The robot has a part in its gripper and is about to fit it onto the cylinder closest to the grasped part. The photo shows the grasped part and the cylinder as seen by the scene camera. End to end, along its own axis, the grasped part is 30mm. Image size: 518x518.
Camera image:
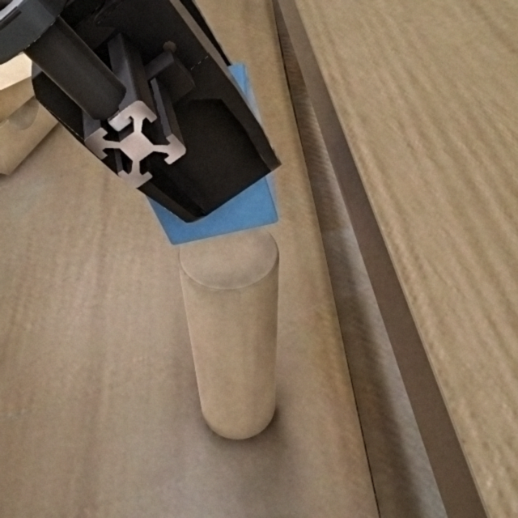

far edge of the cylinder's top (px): (226, 216)
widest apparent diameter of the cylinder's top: 101 px
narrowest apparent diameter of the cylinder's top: 73 px
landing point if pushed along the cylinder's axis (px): (227, 250)

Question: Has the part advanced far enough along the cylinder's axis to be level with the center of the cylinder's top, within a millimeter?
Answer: no
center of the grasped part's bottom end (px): (224, 199)

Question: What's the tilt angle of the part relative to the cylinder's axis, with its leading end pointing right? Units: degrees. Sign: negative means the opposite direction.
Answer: 14

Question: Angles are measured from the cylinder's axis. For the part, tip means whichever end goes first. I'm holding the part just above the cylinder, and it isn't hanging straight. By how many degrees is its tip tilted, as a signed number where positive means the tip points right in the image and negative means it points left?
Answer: 14°

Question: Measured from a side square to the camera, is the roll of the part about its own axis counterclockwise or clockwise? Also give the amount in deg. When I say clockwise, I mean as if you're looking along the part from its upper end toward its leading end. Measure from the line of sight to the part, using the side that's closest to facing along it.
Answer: 14° clockwise
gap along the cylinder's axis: 20 mm
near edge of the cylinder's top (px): (230, 290)
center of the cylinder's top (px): (228, 251)
